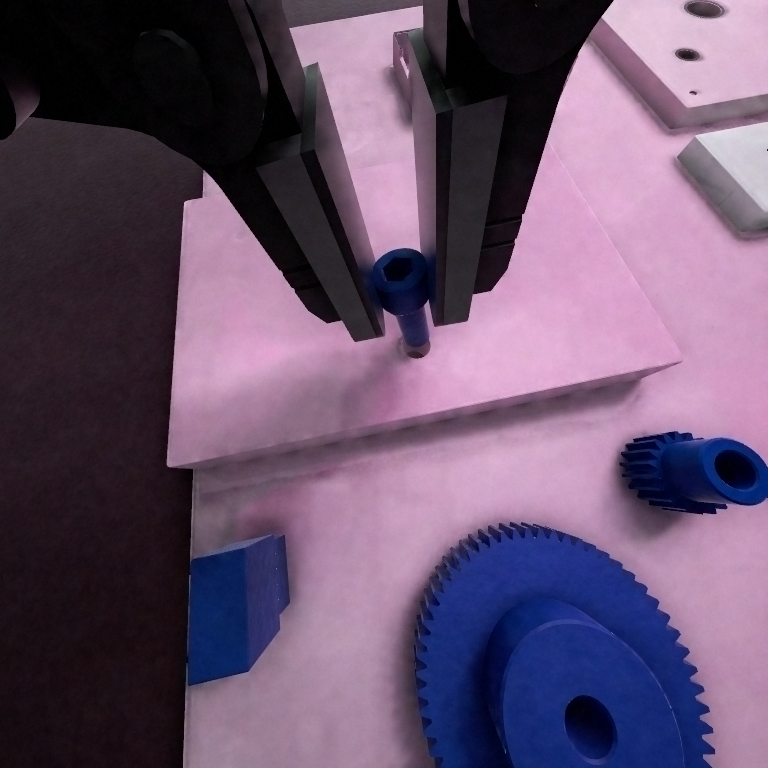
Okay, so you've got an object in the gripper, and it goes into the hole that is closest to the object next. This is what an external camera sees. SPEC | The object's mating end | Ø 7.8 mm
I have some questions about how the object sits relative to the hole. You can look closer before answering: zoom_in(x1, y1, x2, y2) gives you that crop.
zoom_in(350, 240, 480, 370)
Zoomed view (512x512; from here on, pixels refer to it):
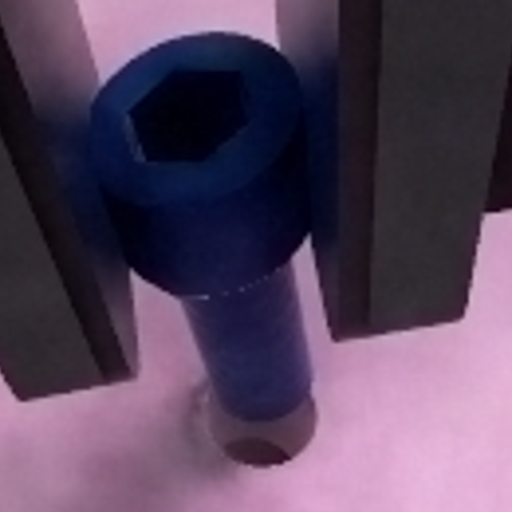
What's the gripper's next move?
Tilt the object's tail end 13° right, pivoting on its lower end. Move the object 2 mm to the near side. Then slide it straight in.
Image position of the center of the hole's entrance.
(260, 415)
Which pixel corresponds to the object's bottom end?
(263, 380)
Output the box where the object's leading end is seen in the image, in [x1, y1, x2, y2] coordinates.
[213, 337, 315, 425]
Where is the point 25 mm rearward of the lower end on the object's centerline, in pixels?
(194, 138)
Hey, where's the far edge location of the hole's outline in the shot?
(268, 367)
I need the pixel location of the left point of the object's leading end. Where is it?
(213, 380)
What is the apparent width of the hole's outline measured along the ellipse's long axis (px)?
108 px
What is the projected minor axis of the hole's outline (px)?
97 px
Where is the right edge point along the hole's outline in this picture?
(315, 422)
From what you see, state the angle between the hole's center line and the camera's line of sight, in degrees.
27°
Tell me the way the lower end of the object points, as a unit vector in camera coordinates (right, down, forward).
[0.26, 0.37, 0.89]
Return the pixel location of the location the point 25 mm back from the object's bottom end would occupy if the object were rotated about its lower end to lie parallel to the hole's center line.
(297, 151)
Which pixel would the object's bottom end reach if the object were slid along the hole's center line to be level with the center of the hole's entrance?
(261, 395)
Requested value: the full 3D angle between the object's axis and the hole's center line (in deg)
13°
